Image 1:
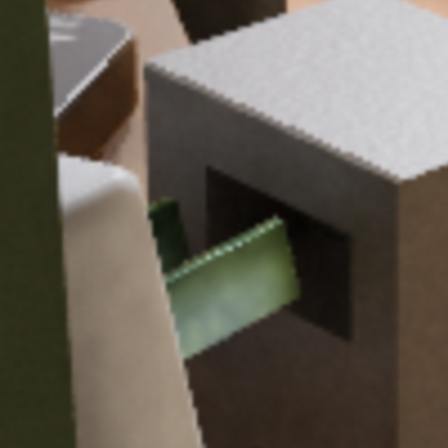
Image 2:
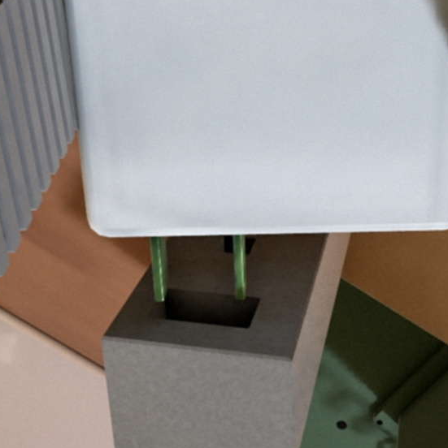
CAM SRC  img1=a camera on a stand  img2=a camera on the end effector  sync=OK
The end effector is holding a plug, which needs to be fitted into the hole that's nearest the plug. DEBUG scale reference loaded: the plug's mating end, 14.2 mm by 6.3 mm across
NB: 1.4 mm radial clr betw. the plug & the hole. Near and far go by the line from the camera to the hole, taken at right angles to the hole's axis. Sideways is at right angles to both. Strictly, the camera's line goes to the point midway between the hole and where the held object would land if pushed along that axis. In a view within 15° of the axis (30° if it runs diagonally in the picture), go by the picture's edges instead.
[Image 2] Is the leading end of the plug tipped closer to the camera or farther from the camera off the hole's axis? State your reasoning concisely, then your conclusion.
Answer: If it were straight, the plug would be seen about 58° from end-on
It's seen about 63° from end-on
Its back end leans 63 - 58 = 5° farther from the camera, so its leading end points closer to the camera
Answer: Closer

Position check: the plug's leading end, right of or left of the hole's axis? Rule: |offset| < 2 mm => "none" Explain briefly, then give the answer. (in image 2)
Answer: Leading end at (201, 291), hole at (204, 307)
Gap along the axis ≈ 4.3 mm
Pushed straight in, it lands at (202, 314)
Its miss has a component of 2.4 px left
Scale that way ≈ 6.11 px/mm
Offset = 2.4 / 6.11 = 0.4 mm
Answer: none

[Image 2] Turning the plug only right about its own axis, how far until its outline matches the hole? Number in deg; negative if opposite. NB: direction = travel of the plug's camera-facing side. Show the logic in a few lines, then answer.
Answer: Across its leading end, its midline runs from (157, 292) to (245, 290)
Matched to the hole, that would run from (159, 288) to (244, 295)
So it's rolled about 12° right
Answer: -12

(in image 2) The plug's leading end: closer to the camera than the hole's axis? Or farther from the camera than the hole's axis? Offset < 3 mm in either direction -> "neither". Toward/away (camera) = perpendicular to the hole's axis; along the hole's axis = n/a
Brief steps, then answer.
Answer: Image 2: leading end at (201, 291), hole at (204, 307)
Image 1: leading end at (233, 244), hole at (277, 252)
Let g be the gap along the axis, d the offset away from image 2's camera, and s the offset to the right in image 2
s ≈ -0.4 mm
In image 2 it looks 2.5 mm out along the axis: 0.84 g + 0.55 d = 2.5
In image 1 it looks -1.8 mm across the axis (down is positive): 0.96 d - 0.28 s = -1.8
Solving: g = 4.3 mm, d = -2.0 mm
Answer: neither

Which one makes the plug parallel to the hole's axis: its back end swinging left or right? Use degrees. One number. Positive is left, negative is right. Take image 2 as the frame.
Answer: 0

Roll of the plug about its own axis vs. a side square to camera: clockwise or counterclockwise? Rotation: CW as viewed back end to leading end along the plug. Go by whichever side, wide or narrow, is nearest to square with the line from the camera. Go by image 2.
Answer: Clockwise
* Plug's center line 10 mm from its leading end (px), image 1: (136, 295)
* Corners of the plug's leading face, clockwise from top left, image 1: (166, 194), (285, 219), (303, 296), (184, 268)
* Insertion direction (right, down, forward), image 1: [0.81, -0.19, 0.55]
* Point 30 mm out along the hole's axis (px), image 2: (196, 138)
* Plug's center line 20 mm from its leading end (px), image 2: (194, 174)
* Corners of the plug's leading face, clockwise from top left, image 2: (160, 284), (246, 282), (245, 300), (154, 302)
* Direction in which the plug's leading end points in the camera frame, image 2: [0.02, 0.93, 0.36]
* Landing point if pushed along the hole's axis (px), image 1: (274, 228)
